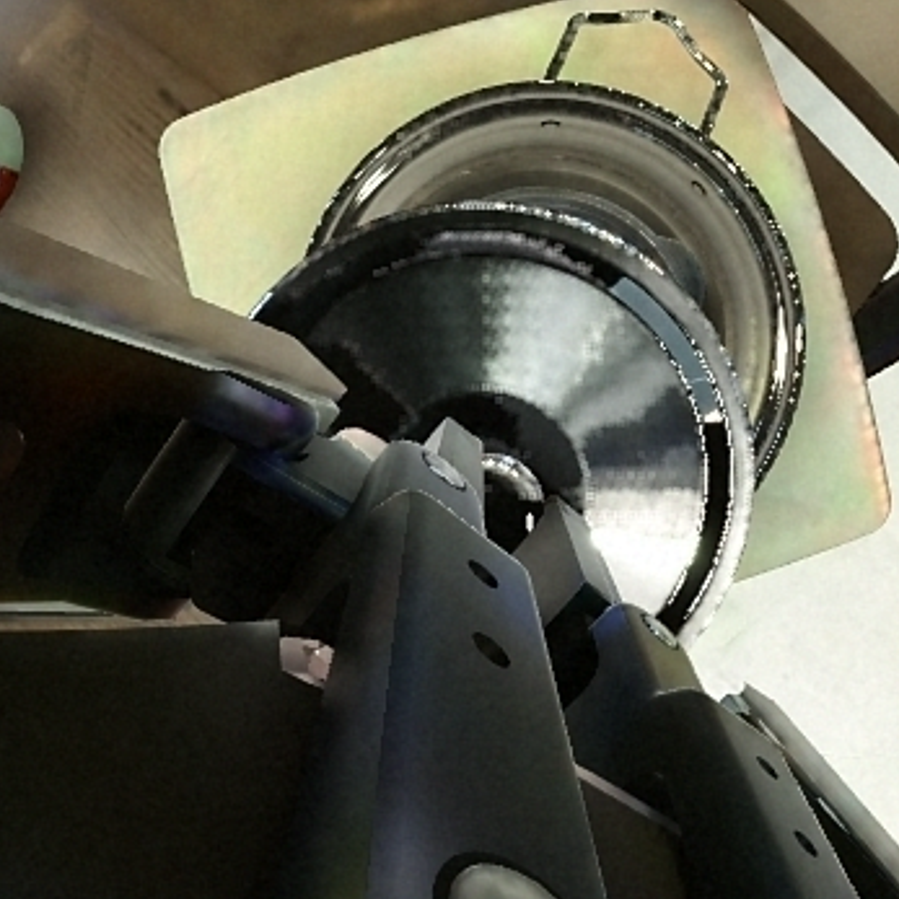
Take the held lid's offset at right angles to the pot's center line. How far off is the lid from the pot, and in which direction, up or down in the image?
28 mm down

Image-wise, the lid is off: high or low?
Low

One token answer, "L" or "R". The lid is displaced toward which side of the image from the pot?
L

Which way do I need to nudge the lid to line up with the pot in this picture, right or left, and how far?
Right, 14 mm

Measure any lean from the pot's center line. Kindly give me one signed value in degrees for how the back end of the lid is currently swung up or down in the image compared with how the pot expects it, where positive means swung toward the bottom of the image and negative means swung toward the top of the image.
+3°

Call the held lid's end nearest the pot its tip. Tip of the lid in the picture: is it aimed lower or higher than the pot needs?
higher

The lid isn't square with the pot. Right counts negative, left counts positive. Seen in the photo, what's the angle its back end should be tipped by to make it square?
6°

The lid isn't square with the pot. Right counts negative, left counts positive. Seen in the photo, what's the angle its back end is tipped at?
-6°
